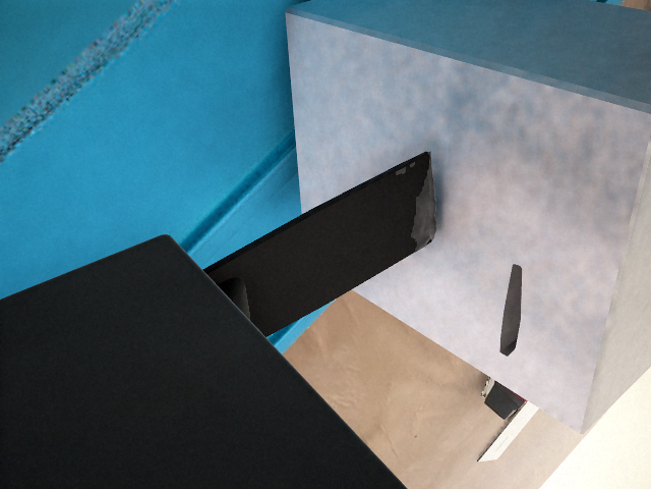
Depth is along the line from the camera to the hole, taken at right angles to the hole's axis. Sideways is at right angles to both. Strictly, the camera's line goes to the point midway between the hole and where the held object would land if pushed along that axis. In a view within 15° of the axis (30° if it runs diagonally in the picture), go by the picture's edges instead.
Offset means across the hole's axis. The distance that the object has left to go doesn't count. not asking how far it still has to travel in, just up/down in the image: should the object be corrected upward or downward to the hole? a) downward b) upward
a
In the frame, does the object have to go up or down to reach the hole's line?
It has to go down in the frame.
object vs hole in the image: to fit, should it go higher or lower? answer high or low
low
